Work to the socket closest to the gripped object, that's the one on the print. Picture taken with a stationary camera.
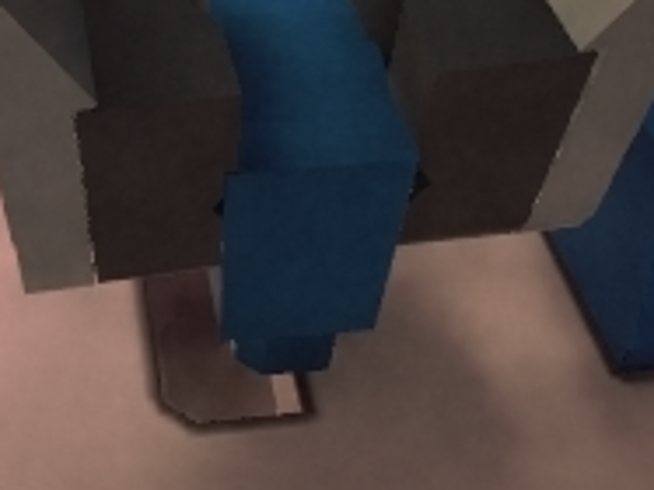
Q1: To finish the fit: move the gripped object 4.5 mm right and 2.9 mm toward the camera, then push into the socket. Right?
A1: No. That move goes the wrong way. Shift the gripped object 4.5 mm left and 2.9 mm toward the camera. Then slide it straight in.
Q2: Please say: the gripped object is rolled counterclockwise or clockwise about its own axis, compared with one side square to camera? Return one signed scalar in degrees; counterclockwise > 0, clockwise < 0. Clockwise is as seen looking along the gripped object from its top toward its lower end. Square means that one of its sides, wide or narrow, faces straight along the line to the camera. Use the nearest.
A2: 13
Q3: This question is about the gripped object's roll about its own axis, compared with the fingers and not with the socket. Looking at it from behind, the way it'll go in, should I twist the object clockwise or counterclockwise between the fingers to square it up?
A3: counterclockwise
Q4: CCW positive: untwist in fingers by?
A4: +3°
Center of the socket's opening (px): (216, 323)
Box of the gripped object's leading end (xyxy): [216, 228, 329, 375]
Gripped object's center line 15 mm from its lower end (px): (280, 174)
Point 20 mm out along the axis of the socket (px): (219, 152)
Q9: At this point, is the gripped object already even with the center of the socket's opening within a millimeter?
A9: Yes
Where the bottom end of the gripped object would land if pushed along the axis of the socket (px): (267, 299)
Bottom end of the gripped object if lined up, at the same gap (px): (216, 321)
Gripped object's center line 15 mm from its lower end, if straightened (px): (279, 176)
